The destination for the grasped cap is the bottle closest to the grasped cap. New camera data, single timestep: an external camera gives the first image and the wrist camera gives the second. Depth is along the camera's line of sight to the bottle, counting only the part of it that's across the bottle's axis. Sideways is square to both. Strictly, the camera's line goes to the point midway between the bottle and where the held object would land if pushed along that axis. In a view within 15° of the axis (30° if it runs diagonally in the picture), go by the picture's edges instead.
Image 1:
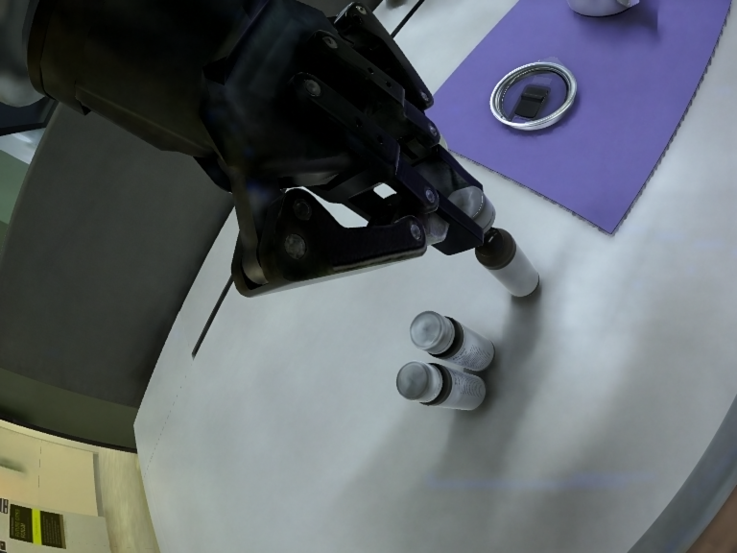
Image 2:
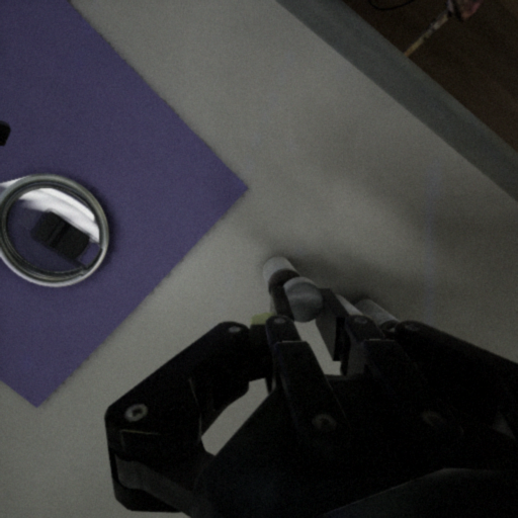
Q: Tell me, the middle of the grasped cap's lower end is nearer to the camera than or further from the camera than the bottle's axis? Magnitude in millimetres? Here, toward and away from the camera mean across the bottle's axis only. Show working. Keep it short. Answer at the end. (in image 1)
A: Image 1: leading end at [475, 218], bottle at [487, 239]
Image 2: leading end at [299, 296], bottle at [289, 291]
Let g be the gap along the axis, d the offset away from image 1's camera, and s the offset to the right in image 1
s ≈ 2.9 mm
In image 1 it looks 11.4 mm out along the axis: 0.58 g + 0.82 d - 0.01 s = 11.4
In image 2 it looks 3.8 mm across the axis (right is positive): -1.0 d - 0.08 s = 3.8
Solving: g = 25.4 mm, d = -4.0 mm
Answer: nearer, 4.0 mm

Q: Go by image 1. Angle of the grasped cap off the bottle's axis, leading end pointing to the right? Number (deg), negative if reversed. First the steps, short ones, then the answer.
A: Leading end at [475, 218]
10 mm back along its center line: [466, 207]
If it were straight, that would be at [466, 207]
The difference has a component of 0.2 px to the right
At about 2.14 px/mm, that's 0.2 / 2.14 = 0.1 mm
Its tail end leans asin(0.1 / 10) = 1° that way, so its leading end points to the left
Answer: -1
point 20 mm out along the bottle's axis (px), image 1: [471, 222]
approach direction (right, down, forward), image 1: [0.64, 0.35, 0.68]
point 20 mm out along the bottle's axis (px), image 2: [294, 301]
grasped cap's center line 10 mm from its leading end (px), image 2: [302, 301]
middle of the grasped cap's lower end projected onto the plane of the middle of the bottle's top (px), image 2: [291, 284]
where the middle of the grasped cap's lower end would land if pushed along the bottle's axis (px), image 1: [495, 240]
